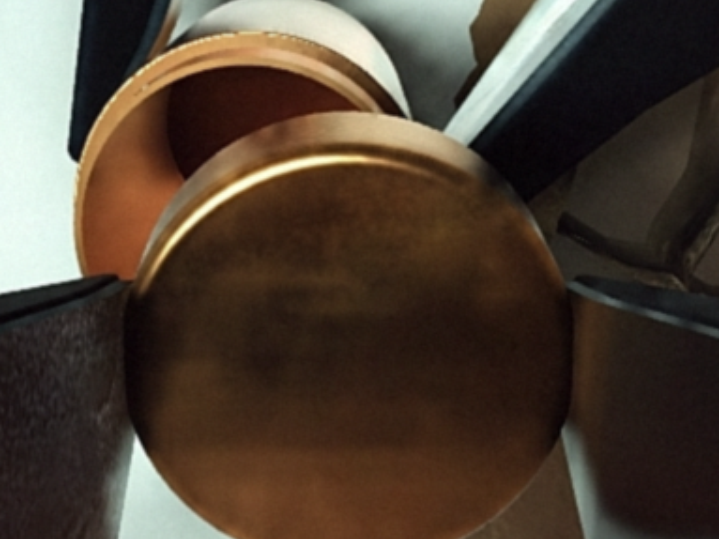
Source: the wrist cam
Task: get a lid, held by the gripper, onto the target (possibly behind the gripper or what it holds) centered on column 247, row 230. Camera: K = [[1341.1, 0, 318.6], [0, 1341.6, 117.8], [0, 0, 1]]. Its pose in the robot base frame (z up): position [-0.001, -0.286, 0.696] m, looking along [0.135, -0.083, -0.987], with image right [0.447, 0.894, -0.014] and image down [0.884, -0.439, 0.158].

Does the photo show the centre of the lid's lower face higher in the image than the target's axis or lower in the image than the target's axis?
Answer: Lower
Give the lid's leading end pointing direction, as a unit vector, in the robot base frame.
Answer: [-0.08, 0.03, -1.00]
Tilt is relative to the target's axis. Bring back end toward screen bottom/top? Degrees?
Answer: Toward screen top, 5°
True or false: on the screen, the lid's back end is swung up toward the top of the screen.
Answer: False
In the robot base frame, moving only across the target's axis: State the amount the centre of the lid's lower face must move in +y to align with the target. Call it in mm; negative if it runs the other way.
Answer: -6
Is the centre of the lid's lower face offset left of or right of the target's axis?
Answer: Right
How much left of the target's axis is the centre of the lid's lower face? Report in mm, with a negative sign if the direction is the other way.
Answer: -9
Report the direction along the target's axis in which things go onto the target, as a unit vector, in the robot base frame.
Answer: [0.00, 0.00, -1.00]
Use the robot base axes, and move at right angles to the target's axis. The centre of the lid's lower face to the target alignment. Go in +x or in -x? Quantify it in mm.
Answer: -x, 8 mm
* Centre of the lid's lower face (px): x=345, y=314
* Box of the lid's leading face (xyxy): [136, 111, 554, 501]
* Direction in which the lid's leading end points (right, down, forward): [0.00, -0.24, 0.97]
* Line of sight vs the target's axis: 14 degrees
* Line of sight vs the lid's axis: 22 degrees
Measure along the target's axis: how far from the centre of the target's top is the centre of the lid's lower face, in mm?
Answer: Unclear when looking along the axis: roughly 6 to 19 mm. A look from the side would help.
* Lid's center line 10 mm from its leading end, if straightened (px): x=346, y=356
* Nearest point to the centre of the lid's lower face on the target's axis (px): x=238, y=263
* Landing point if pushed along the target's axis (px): x=345, y=276
